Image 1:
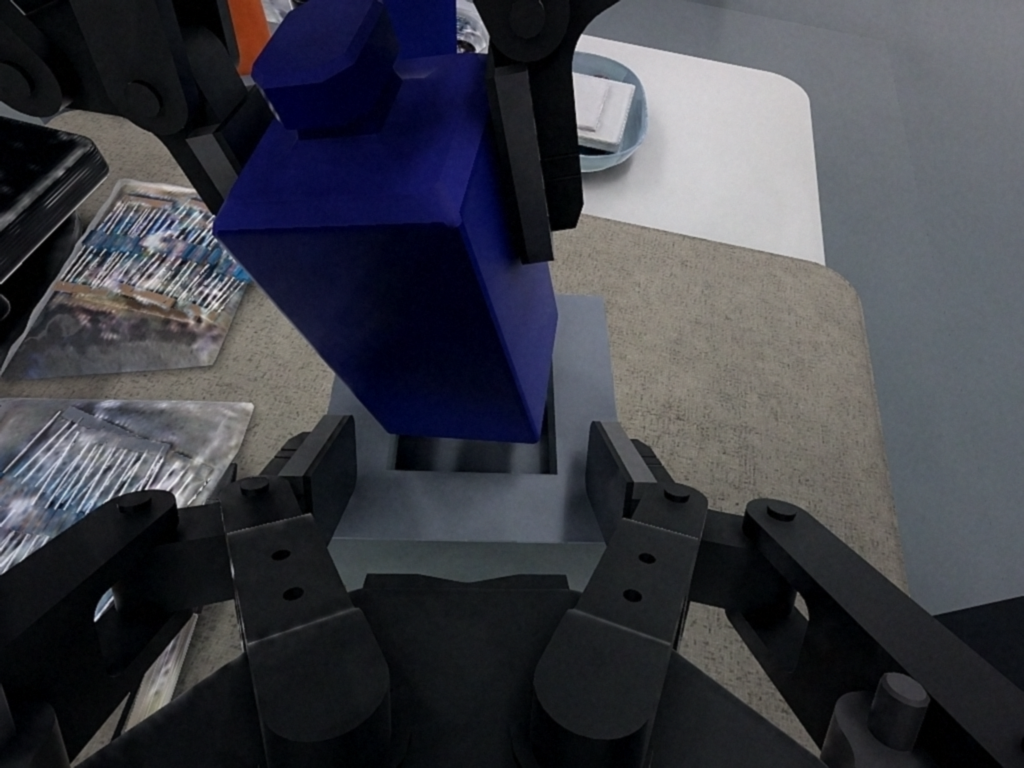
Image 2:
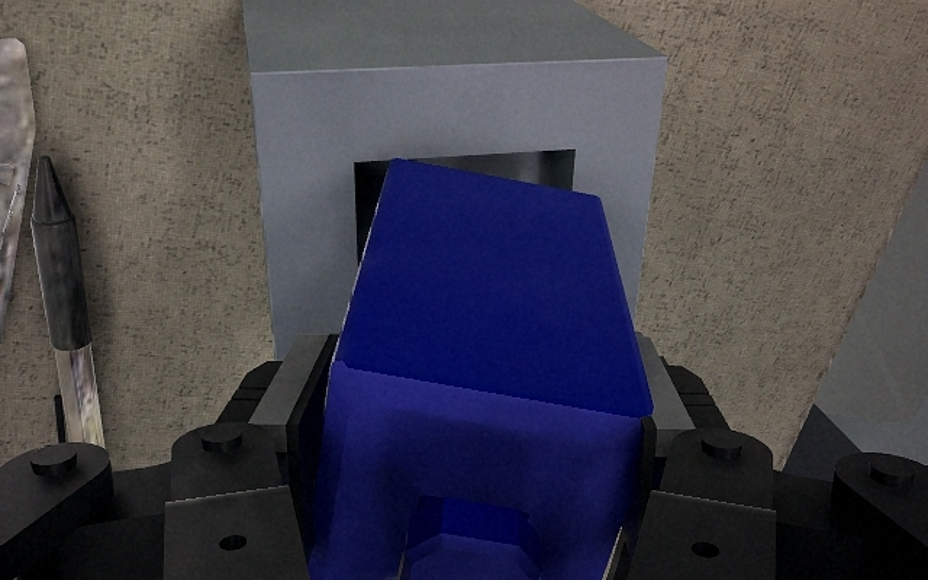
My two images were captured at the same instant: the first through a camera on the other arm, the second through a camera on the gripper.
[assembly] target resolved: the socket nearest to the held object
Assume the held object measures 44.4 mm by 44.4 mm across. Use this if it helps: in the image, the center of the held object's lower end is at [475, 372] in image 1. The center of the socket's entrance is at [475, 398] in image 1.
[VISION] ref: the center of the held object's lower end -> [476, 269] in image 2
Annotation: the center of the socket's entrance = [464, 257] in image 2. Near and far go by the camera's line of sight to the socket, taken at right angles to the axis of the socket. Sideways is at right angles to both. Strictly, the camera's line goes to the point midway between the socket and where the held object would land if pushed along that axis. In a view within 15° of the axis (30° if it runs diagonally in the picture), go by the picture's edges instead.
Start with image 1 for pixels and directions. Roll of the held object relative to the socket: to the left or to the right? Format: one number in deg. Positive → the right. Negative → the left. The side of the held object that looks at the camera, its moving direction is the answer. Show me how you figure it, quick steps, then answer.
Across its leading end, its midline runs from [406, 369] to [550, 374]
Matched to the socket, that would run from [404, 379] to [550, 364]
So it's rolled about 9° to the left
Final answer: -9
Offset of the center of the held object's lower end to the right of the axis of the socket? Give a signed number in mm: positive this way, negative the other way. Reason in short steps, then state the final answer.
Leading end at [475, 372], socket at [475, 398]
Gap along the axis ≈ 11.2 mm
Pushed straight in, it lands at [475, 391]
Its miss has a component of 0.3 px to the left
Scale that way ≈ 3.22 px/mm
Offset = 0.3 / 3.22 = 0.1 mm
Final answer: -0.1
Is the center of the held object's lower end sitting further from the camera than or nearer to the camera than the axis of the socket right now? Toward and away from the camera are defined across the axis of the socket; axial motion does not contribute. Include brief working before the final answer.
Image 1: leading end at [475, 372], socket at [475, 398]
Image 2: leading end at [476, 269], socket at [464, 257]
Let g be the gap along the axis, d the offset away from image 1's camera, and s the offset to the right in image 1
s ≈ -0.1 mm
In image 1 it looks 7.8 mm out along the axis: 0.5 g + 0.87 d = 7.8
In image 2 it looks 3.5 mm out along the axis: 0.49 g - 0.78 d + 0.38 s = 3.5
Solving: g = 11.2 mm, d = 2.5 mm
Final answer: further
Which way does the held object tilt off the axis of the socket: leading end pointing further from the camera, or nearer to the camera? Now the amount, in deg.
0 deg
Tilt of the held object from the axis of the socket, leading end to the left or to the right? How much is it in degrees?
15 deg right
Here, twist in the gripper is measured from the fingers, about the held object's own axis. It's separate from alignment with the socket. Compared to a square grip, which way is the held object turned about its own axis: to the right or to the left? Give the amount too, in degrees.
11 deg left
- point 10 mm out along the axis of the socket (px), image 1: [476, 381]
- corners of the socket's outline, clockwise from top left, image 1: [403, 330], [551, 337], [558, 475], [384, 470]
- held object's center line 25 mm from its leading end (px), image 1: [451, 320]
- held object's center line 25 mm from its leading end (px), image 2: [474, 328]
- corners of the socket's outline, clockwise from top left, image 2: [352, 161], [576, 147], [560, 339], [360, 360]
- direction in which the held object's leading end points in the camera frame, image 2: [0.03, -0.47, 0.88]
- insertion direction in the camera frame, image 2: [-0.23, -0.46, 0.86]
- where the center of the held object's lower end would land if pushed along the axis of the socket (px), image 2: [464, 247]
